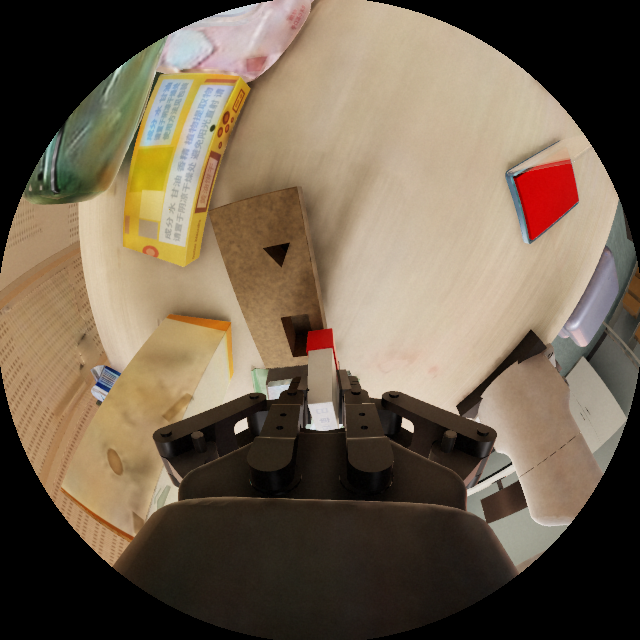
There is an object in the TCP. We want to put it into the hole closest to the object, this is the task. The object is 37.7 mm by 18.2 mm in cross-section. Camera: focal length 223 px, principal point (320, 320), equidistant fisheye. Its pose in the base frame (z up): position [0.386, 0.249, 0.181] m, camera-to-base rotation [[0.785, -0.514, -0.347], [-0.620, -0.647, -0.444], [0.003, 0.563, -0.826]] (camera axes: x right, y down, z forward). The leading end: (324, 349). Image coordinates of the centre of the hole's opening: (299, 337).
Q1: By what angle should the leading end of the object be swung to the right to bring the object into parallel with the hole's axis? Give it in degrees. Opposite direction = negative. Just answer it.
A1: -1

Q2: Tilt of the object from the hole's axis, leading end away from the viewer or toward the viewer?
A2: away

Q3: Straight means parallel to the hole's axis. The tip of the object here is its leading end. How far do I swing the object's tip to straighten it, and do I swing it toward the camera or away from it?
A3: 4°, toward the camera

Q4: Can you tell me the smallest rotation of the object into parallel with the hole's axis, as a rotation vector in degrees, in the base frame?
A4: [4, -2, 0]

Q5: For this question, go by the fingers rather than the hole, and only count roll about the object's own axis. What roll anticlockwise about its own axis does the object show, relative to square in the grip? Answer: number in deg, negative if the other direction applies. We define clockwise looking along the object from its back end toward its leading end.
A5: 8

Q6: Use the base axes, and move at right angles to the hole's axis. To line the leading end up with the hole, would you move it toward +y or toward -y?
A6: +y
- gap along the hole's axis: 4 mm
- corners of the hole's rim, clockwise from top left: (280, 317), (307, 313), (317, 354), (293, 357)

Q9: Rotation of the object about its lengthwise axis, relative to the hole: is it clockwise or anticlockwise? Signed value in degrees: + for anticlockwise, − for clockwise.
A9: 1

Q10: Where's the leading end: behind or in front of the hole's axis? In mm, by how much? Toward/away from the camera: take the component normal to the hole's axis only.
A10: 9 mm behind

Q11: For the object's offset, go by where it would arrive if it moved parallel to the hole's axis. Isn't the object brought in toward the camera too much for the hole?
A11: No

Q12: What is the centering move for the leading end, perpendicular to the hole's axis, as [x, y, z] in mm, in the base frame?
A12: [-8.7, 18.9, 0.0]
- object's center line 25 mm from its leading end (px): (324, 372)
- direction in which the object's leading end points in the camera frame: [0.01, -0.50, 0.86]

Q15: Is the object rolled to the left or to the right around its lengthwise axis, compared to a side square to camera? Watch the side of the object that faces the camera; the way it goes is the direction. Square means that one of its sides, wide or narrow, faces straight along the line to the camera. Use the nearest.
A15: left

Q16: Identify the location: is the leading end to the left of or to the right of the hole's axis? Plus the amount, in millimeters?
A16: 19 mm right

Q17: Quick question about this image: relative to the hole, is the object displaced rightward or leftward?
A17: It's displaced rightward.
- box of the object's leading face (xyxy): [307, 327, 338, 368]

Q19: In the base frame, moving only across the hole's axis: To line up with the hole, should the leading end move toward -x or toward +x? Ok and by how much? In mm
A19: 9 mm -x
